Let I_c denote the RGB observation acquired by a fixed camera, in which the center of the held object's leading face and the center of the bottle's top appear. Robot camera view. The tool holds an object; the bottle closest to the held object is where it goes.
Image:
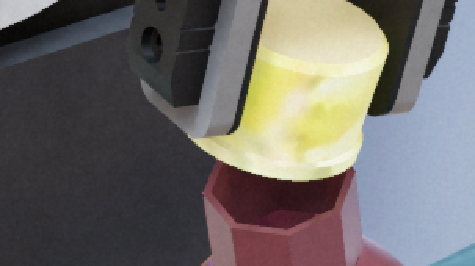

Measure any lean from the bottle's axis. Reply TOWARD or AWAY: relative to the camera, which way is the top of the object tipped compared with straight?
AWAY
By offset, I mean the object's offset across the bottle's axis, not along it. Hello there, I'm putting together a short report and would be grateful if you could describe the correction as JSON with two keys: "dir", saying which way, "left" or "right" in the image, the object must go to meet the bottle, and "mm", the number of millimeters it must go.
{"dir": "right", "mm": 0.9}
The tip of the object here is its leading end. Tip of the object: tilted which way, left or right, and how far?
20° to the left
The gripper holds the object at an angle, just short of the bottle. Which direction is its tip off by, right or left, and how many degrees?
Left, 20 degrees
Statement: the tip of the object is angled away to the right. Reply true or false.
false
